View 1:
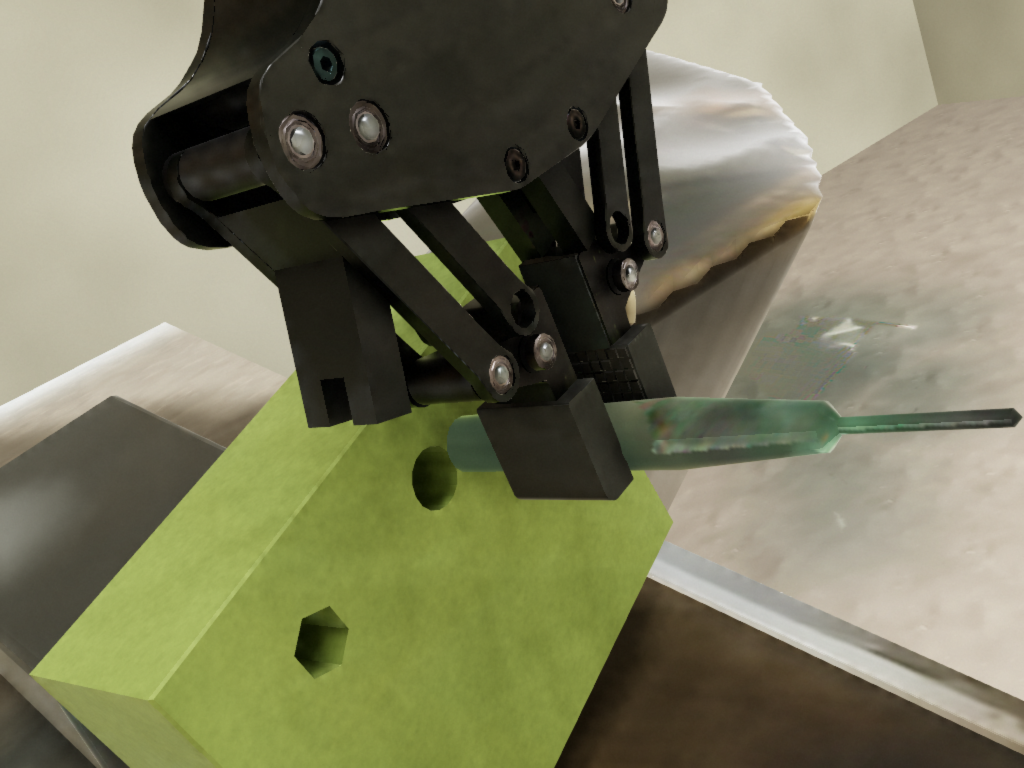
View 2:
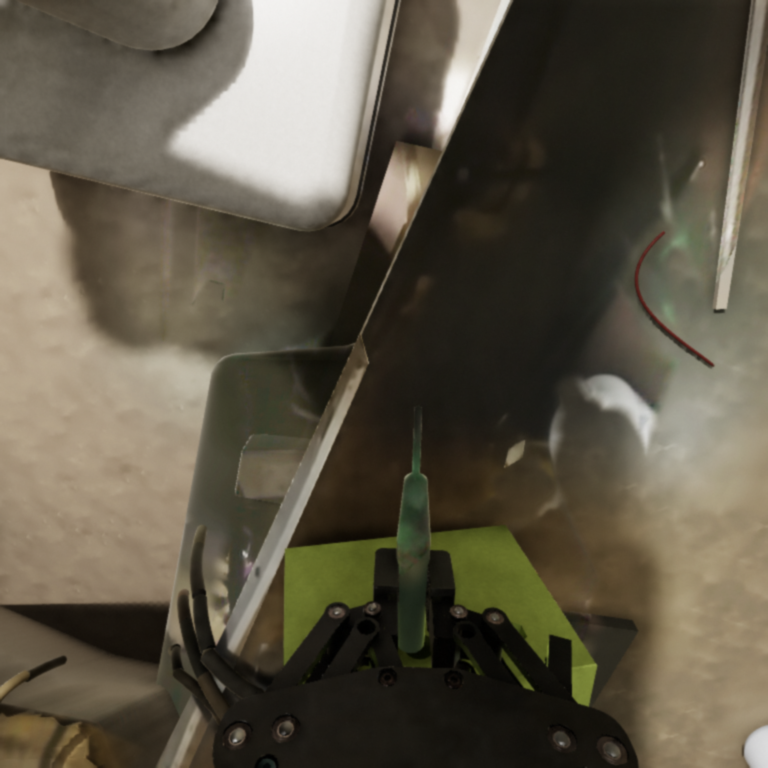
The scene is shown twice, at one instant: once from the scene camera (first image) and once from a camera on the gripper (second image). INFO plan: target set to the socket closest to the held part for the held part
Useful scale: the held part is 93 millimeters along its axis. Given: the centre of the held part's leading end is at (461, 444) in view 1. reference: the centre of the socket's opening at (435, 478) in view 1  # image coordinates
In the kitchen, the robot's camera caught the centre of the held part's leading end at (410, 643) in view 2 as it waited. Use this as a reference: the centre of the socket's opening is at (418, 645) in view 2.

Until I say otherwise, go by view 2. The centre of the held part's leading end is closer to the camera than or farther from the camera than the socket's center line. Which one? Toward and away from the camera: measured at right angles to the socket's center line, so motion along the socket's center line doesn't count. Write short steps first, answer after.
View 2: leading end at (410, 643), socket at (418, 645)
View 1: leading end at (461, 444), socket at (435, 478)
Let g be the gap along the axis, d the offset away from view 2's camera, and s the offset to the right in view 2
s ≈ -3.2 mm
In view 2 it looks 0.5 mm out along the axis: 0.67 g + 0.74 d + 0.01 s = 0.5
In view 1 it looks -6.0 mm across the axis (down is positive): 0.87 d + 0.49 s = -6.0
Solving: g = 6.4 mm, d = -5.1 mm
=> closer
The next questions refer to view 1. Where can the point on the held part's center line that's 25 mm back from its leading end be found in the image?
(574, 438)
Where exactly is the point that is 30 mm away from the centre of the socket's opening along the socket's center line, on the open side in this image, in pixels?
(568, 475)
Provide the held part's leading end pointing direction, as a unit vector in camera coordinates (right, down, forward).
[-0.76, 0.07, 0.64]
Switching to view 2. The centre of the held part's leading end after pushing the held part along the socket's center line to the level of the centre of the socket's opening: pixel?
(409, 656)
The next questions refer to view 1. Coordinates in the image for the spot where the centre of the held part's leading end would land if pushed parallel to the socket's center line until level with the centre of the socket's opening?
(435, 445)
